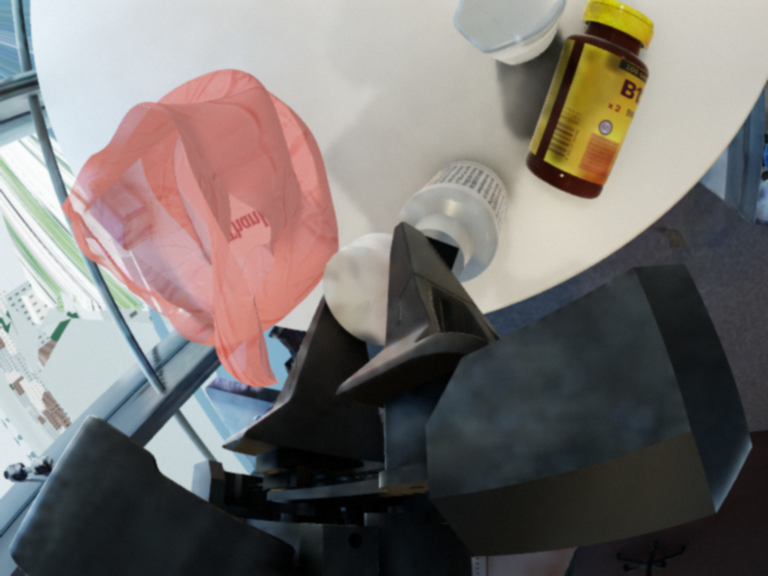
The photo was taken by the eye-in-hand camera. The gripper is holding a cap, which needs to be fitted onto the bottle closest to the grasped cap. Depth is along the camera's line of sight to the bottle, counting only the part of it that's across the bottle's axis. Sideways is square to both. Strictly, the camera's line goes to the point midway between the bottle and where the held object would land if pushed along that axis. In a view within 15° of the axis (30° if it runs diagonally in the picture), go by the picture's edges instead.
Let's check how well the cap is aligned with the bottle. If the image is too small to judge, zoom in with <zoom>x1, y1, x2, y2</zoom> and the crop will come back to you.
<zoom>220, 140, 480, 400</zoom>
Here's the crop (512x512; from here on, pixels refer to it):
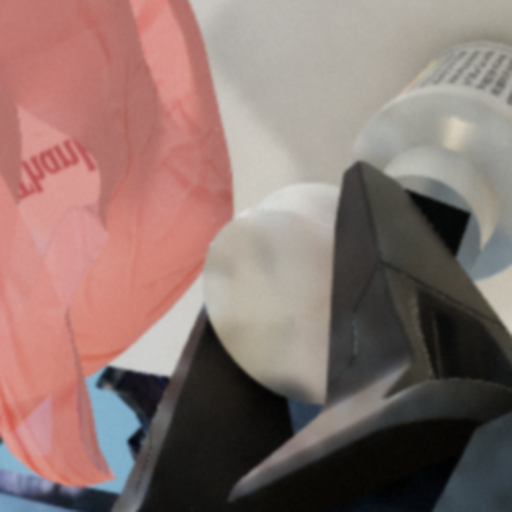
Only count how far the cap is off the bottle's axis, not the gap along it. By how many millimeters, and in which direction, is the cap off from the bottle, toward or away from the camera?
5.2 mm toward the camera
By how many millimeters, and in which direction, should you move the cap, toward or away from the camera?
5.2 mm away from the camera
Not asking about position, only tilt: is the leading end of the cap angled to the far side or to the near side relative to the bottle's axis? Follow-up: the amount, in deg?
1 deg to the far side
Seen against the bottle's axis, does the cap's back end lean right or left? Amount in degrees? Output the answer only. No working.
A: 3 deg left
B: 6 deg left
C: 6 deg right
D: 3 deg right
B
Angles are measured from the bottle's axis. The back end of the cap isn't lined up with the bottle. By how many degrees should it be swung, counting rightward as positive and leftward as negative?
+6°
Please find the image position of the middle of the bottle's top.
[418, 234]
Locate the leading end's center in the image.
[327, 280]
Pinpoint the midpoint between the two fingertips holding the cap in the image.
[297, 242]
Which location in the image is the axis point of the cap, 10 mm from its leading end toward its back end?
[302, 302]
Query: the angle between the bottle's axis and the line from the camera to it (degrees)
31
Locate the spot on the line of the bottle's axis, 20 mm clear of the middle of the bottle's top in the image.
[394, 273]
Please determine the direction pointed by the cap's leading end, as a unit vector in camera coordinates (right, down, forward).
[0.45, -0.42, 0.78]
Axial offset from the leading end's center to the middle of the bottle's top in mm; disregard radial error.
42.5 mm
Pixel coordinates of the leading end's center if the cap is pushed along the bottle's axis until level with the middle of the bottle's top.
[392, 193]
